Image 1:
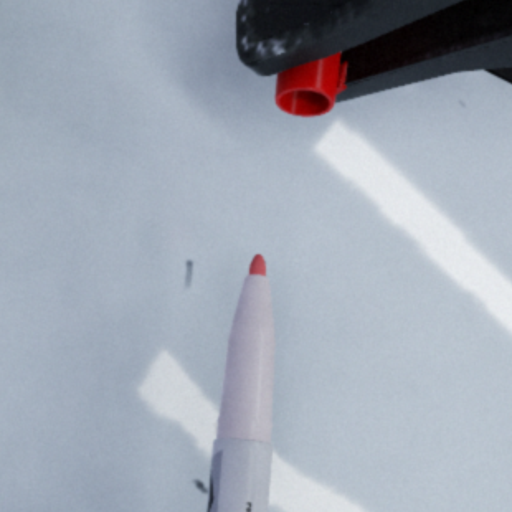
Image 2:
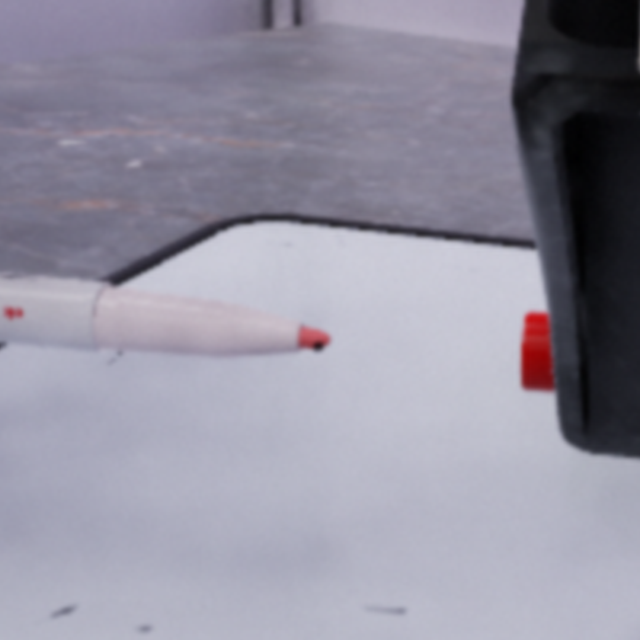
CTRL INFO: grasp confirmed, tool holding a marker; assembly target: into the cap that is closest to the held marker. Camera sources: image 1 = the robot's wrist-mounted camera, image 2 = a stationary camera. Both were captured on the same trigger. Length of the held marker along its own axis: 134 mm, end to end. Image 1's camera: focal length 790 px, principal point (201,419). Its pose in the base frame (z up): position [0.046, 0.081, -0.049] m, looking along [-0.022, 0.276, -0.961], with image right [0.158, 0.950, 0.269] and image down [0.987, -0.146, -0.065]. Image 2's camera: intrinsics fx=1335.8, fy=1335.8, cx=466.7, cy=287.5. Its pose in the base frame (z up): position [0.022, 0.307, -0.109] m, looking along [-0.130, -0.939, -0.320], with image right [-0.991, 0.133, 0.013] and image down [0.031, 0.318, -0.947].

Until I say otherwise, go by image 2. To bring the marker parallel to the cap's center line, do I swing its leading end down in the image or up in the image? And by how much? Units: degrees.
3° up

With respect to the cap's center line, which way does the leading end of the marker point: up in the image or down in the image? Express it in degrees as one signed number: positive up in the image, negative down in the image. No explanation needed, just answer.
-3

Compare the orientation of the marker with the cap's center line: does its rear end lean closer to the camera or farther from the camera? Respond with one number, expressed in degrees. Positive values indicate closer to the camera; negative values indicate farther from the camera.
2

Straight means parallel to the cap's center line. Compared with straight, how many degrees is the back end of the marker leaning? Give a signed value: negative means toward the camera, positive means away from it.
-2°

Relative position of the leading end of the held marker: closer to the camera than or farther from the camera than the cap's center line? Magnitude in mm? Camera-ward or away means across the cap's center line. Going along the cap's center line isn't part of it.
5 mm farther

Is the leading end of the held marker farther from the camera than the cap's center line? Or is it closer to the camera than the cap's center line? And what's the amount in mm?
5 mm farther
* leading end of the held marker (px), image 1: (258,254)
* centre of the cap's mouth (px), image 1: (304,102)
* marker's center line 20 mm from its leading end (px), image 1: (249,368)
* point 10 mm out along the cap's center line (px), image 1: (298,157)
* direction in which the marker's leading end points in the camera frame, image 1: [0.09, -0.99, 0.13]
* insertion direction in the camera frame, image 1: [0.12, -0.99, 0.08]
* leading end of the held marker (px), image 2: (330,341)
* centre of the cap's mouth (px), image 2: (525,351)
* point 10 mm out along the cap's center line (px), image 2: (451,347)
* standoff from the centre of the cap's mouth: 28 mm
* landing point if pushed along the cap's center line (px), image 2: (528,351)
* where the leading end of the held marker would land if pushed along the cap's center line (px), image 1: (276,101)
